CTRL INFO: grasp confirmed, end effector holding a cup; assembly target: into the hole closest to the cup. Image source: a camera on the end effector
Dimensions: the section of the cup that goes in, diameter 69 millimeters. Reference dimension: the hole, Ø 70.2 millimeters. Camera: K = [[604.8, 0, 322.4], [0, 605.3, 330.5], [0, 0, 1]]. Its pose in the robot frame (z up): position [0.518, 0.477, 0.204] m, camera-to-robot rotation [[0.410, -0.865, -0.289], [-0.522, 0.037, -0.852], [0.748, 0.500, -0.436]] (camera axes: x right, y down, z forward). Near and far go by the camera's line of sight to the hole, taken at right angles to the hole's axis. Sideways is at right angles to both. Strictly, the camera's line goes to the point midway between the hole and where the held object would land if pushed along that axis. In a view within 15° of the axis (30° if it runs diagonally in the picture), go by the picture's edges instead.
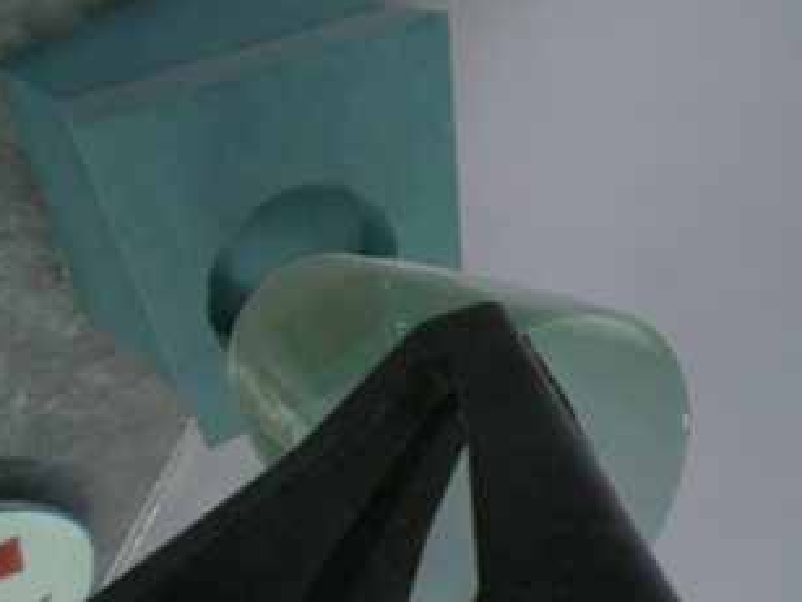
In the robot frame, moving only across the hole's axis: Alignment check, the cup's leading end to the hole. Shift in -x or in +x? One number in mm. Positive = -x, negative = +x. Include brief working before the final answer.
Move right ≈ 10.8 mm, along [0.90, -0.40, 0.20]
Move away from the camera ≈ -3.6 mm, along [-0.45, -0.80, 0.40]
x: 10.8 × 0.9 + -3.6 × -0.45 = 11.3 mm
Final answer: -11.3

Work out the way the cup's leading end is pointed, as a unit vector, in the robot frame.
[-0.13, -0.51, -0.85]

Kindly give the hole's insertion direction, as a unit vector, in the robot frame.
[0.00, -0.45, -0.89]

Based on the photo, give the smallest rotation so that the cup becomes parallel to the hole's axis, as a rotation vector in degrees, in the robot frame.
[4, -7, 3]

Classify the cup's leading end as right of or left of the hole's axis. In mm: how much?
Left, 10.8 mm

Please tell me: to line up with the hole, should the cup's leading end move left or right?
Right

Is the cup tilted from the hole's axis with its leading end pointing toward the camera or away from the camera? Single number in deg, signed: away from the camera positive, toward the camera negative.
7
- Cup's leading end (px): (319, 347)
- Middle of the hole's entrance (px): (309, 287)
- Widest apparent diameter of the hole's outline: 211 px
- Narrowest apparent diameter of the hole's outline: 171 px
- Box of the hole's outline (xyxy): [207, 184, 398, 377]
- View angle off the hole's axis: 36°
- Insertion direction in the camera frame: [-0.43, -0.46, 0.77]
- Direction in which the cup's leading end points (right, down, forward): [-0.42, -0.33, 0.84]
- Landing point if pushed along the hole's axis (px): (292, 316)
